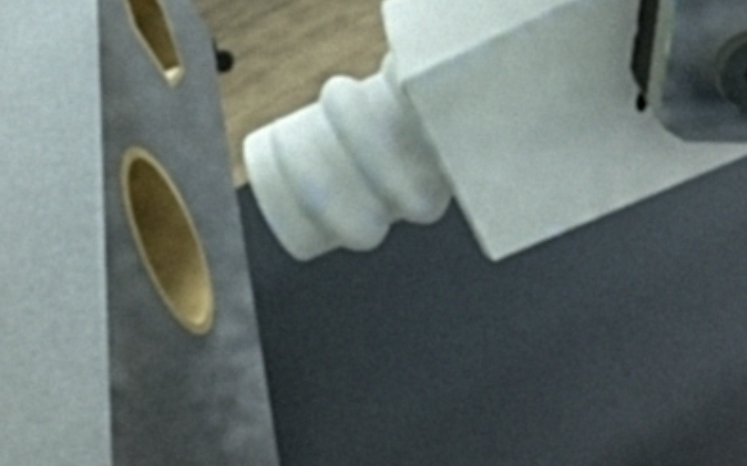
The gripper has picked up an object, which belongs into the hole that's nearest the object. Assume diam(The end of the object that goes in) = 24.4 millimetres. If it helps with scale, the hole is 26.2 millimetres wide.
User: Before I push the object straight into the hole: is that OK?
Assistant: Not yet. Tilt the object's back end 3° down in the image and 4° farther from the camera, pivoting on its leading end. Then guide it straight in.

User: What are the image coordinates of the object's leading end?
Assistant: (275, 198)

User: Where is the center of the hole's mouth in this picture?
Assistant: (170, 239)

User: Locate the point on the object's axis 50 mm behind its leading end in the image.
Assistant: (601, 50)

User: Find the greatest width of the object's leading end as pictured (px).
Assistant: 136 px

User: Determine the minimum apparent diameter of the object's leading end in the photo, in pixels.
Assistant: 34 px

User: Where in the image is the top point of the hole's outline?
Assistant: (138, 157)

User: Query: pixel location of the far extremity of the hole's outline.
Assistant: (192, 230)

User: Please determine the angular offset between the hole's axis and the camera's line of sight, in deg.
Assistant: 73°

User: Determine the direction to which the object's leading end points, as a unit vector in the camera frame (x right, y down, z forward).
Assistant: [-0.89, 0.40, 0.22]

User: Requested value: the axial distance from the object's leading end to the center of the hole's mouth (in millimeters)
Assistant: 16.9 mm

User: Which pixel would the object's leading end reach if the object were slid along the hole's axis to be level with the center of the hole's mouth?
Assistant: (171, 239)
